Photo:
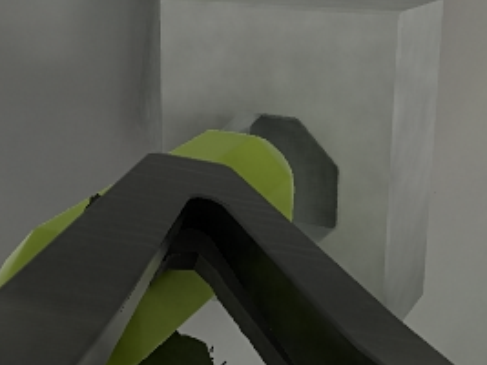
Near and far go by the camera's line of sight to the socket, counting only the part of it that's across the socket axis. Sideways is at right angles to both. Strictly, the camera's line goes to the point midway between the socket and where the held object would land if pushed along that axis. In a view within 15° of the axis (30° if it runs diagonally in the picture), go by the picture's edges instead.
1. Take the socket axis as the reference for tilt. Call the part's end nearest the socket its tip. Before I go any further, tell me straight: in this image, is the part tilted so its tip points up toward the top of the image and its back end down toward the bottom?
Yes
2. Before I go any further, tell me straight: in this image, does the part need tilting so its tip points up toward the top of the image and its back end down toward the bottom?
No
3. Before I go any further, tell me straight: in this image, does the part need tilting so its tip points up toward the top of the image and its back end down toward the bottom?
No
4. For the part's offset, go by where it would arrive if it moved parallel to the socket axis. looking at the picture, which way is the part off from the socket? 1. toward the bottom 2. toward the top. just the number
2
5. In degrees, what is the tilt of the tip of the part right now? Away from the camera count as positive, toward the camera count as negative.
-3°
